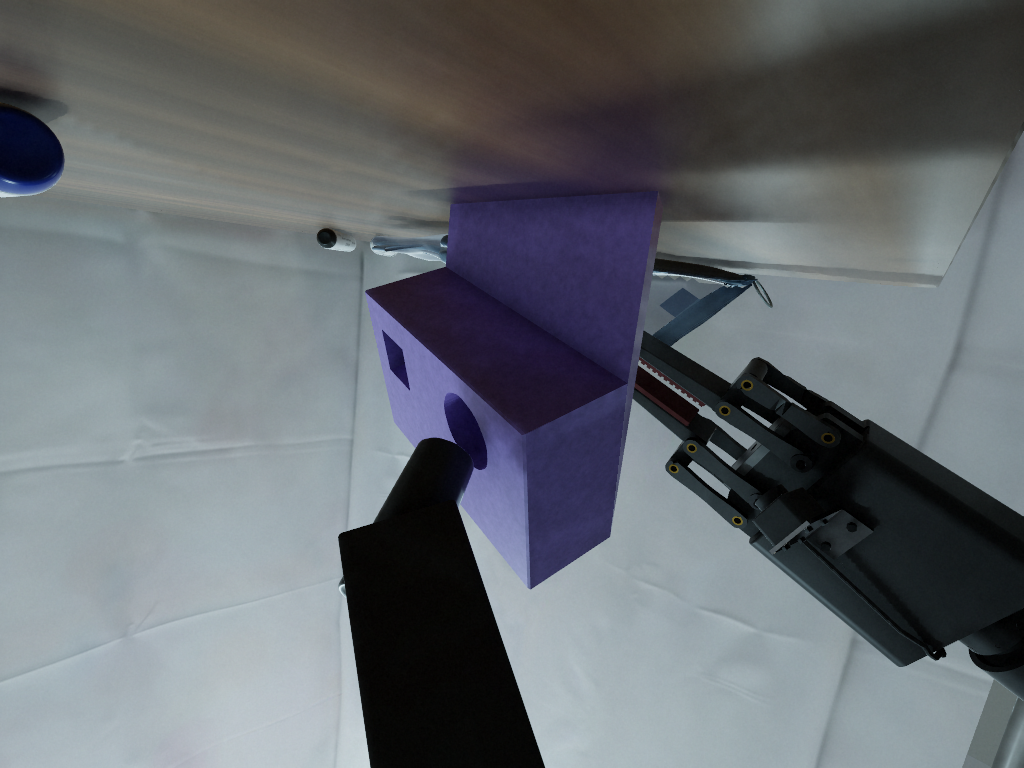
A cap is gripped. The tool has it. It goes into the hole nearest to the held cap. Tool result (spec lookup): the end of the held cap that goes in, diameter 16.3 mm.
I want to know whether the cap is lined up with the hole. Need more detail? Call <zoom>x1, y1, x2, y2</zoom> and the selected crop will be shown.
<zoom>360, 340, 570, 550</zoom>
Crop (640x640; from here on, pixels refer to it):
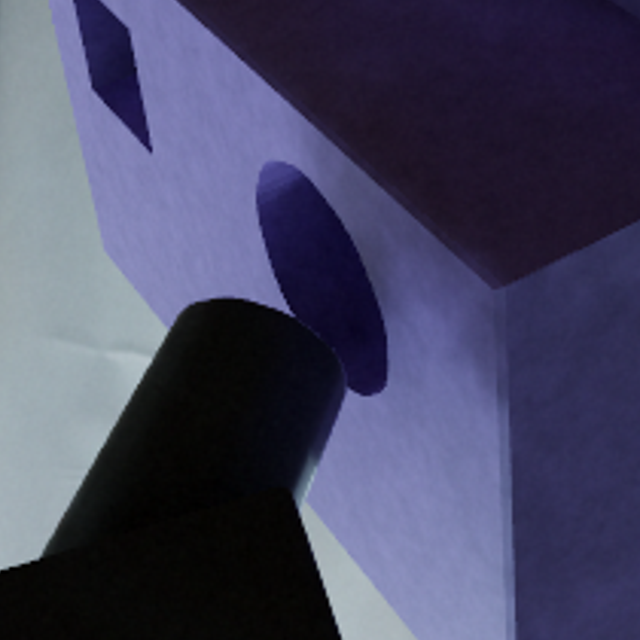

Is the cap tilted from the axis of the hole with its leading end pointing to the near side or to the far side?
Far side

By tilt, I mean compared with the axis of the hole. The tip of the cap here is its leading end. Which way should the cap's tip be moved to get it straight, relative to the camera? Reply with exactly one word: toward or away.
toward
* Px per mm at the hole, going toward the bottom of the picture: 11.6
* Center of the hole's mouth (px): (319, 279)
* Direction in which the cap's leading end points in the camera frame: [0.30, -0.71, 0.64]

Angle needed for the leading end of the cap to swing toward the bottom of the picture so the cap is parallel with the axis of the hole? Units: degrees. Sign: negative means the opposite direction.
33

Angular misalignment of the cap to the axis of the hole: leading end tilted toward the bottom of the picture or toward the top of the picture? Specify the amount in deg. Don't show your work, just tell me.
33° up
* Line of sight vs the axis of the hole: 71°
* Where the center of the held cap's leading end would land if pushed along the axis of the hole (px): (351, 309)
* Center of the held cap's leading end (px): (263, 351)

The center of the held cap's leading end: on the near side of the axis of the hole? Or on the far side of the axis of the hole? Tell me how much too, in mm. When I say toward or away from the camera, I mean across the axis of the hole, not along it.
4 mm to the near side

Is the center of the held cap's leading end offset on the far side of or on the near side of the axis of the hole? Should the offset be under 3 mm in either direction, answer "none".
Near side
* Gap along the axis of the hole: 8 mm
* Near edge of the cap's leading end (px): (302, 316)
